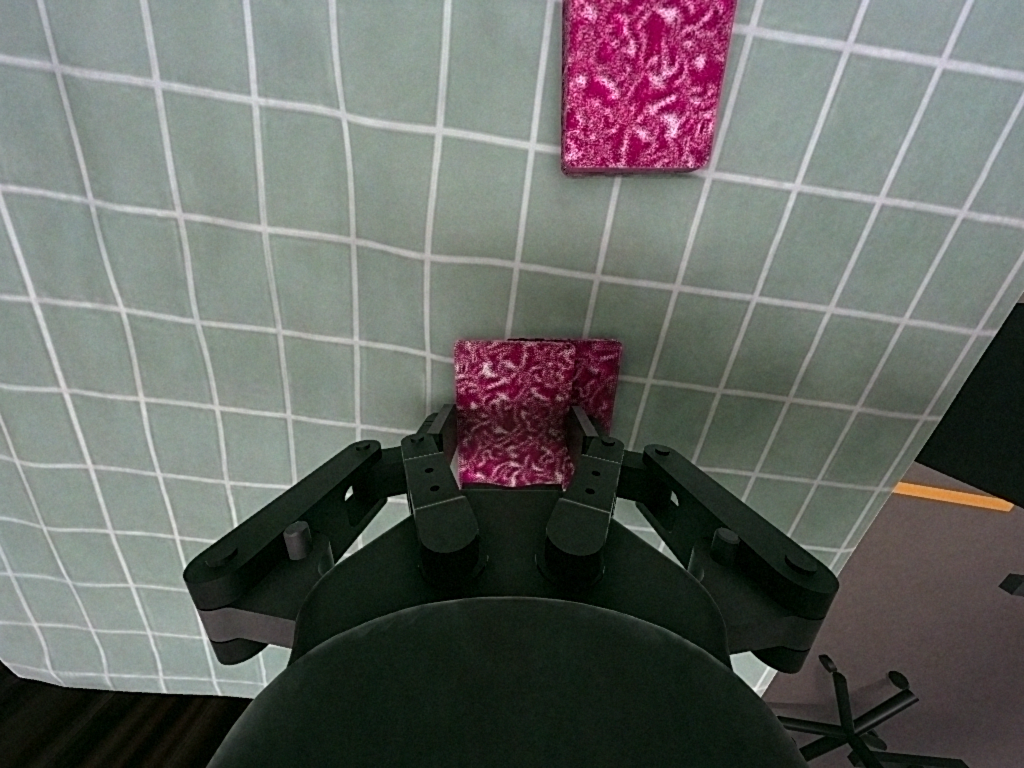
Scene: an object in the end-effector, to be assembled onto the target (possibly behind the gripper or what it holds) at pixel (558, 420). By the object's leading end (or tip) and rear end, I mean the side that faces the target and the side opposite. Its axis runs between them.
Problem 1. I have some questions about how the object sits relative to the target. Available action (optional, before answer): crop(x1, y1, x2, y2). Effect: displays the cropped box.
crop(360, 240, 770, 650)
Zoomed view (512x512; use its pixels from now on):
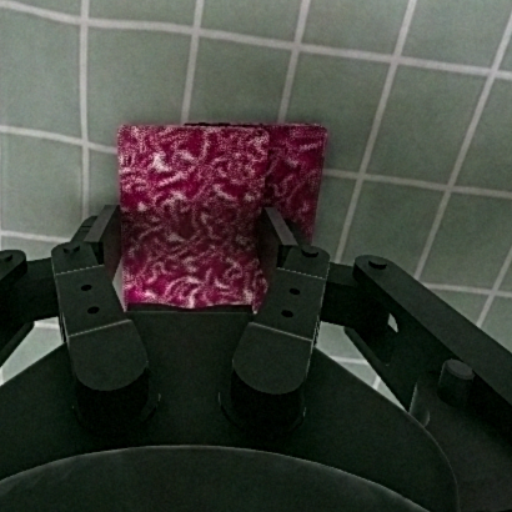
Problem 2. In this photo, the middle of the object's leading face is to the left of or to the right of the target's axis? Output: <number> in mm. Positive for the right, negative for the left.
-24.6
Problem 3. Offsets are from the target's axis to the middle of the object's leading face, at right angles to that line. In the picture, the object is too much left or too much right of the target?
Too much left
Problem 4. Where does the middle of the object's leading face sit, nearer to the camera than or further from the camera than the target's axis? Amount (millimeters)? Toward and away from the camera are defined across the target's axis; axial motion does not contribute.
Nearer, 4.5 mm
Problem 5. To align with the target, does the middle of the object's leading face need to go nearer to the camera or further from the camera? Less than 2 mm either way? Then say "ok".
Further
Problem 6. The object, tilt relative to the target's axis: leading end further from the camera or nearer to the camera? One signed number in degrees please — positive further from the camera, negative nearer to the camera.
1.0
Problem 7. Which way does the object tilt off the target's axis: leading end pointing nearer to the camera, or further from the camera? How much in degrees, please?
Further, 1.0 degrees
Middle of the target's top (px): (247, 225)
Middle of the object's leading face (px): (190, 229)
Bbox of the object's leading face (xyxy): [117, 124, 262, 317]
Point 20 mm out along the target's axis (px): (255, 248)
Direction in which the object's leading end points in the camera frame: [0.00, -0.29, 0.96]
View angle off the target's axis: 26.4 degrees
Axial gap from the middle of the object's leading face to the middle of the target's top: 3.6 mm
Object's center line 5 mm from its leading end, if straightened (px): (189, 234)
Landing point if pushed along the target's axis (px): (190, 225)
